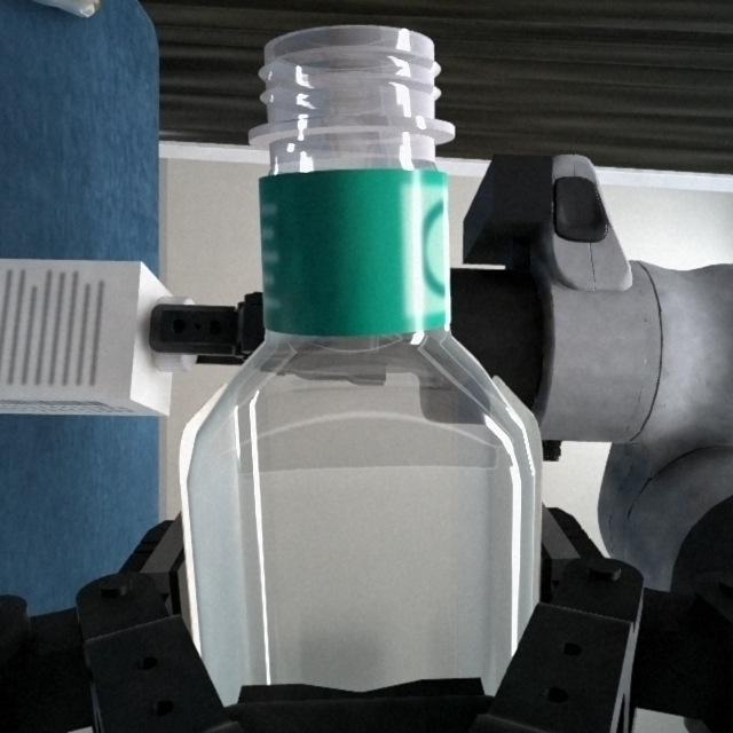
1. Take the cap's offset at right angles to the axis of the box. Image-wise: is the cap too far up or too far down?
Too far up

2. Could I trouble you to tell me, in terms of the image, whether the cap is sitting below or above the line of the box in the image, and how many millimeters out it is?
Above, 5.1 mm

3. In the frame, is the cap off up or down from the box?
up
